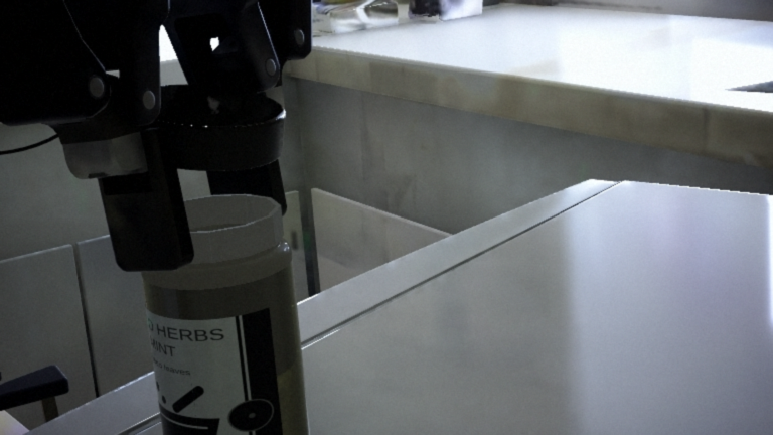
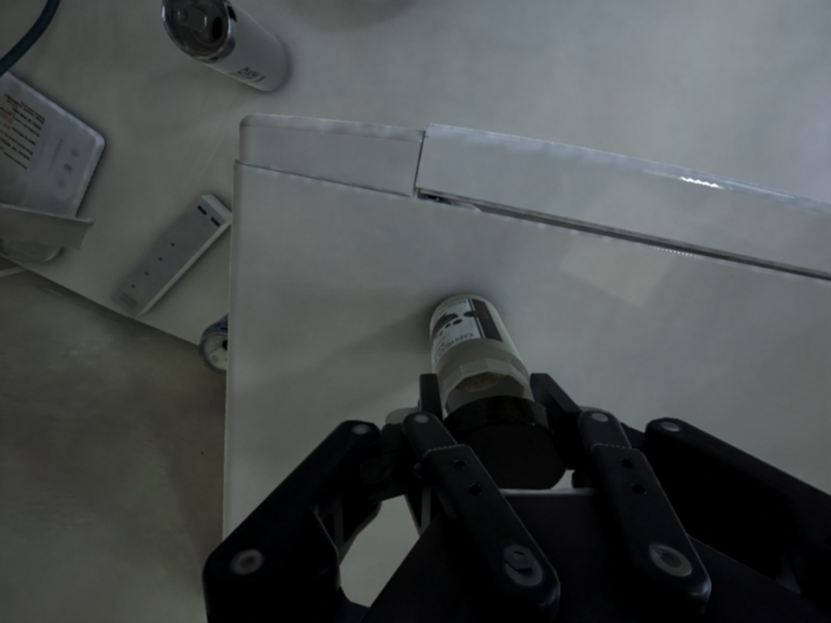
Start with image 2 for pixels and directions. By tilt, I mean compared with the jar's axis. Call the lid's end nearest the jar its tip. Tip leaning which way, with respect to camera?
Toward the camera.
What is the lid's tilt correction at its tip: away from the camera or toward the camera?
The tip needs 10° away from the camera.
